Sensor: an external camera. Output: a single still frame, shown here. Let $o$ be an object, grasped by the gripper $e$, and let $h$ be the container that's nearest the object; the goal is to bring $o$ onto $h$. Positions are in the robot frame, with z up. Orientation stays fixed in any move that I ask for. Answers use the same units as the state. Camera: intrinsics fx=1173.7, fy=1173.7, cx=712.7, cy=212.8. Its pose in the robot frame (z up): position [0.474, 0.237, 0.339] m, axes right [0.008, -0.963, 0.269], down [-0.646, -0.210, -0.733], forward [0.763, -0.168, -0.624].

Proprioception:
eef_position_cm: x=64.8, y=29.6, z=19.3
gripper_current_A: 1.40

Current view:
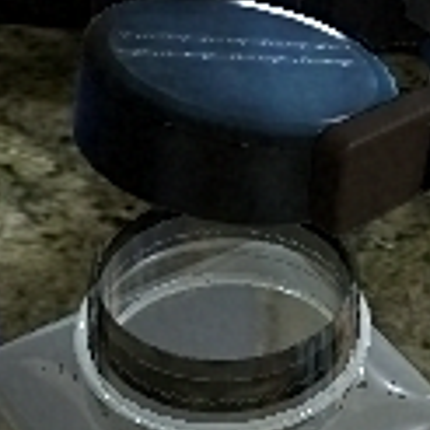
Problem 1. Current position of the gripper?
x=64.8, y=29.6, z=19.3
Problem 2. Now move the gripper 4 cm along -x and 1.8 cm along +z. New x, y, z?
x=60.8, y=29.6, z=21.1
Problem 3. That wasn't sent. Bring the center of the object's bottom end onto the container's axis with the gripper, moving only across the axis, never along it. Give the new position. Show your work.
Now at x=64.8, y=29.6, z=19.3
Move by x=-1.3, y=-0.4, z=0.0
x: 64.8 - 1.3 = 63.5
y: 29.6 - 0.4 = 29.2
z: 19.3 + 0.0 = 19.3
=> x=63.5, y=29.2, z=19.3
